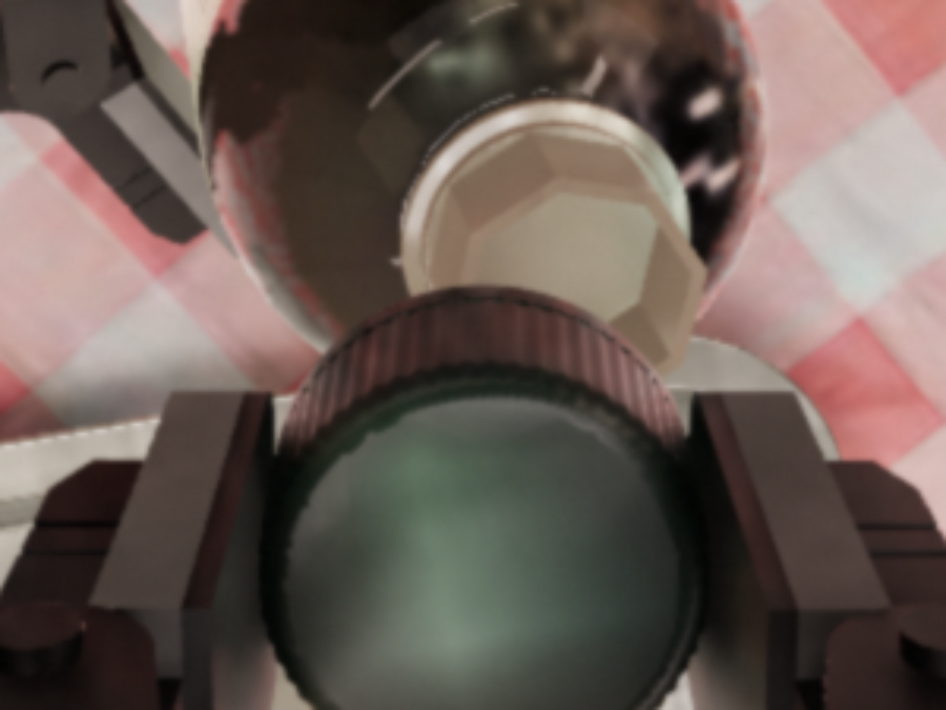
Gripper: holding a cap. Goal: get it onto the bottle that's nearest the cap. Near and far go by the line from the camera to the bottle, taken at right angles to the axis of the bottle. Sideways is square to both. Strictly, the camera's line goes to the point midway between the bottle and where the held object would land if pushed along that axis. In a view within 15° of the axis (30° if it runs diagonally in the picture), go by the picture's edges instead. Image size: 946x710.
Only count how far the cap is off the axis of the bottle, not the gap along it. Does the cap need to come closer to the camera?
No.
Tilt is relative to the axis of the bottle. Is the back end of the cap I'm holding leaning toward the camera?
Yes.
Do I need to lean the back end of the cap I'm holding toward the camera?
No.
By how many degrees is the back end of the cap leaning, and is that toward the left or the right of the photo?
7°, toward the left.
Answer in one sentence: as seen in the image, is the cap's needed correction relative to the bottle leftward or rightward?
Its needed correction is rightward.
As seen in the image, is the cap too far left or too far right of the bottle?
Too far left
